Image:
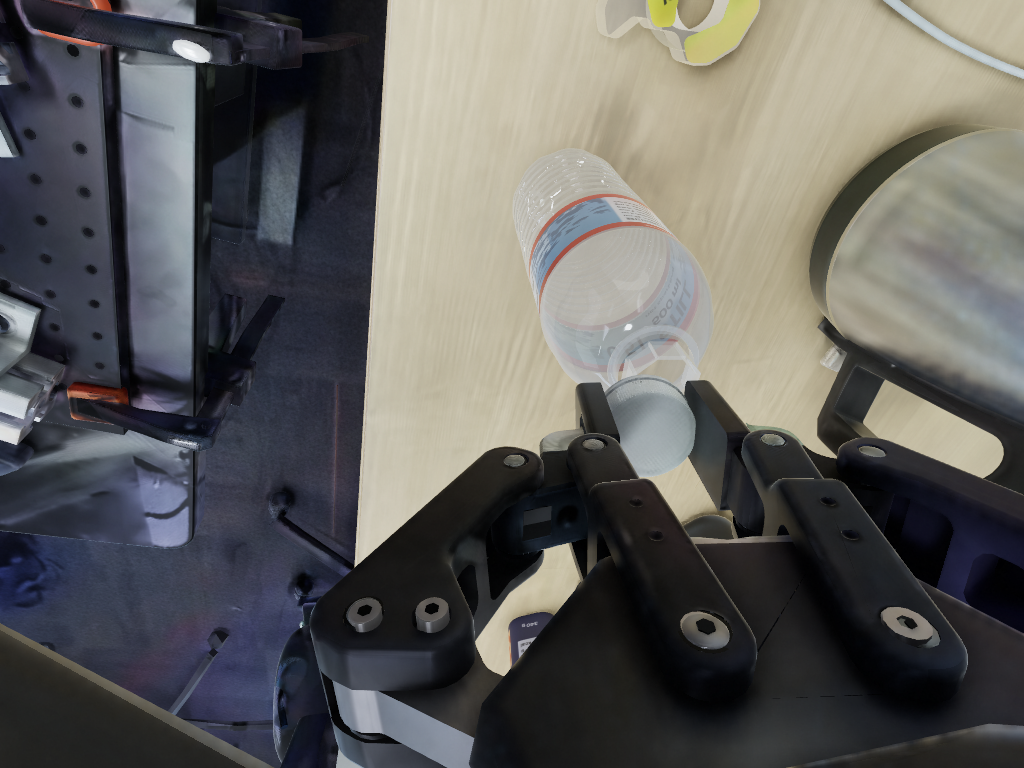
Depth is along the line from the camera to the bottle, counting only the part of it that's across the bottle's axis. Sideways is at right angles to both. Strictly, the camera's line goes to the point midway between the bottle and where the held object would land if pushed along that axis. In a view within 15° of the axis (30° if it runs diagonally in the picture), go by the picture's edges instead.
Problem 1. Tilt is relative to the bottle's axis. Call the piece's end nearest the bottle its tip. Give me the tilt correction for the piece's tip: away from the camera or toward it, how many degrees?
Toward the camera, 15°

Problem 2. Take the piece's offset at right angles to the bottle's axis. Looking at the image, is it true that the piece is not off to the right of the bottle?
Yes

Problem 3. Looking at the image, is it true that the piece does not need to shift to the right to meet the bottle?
No
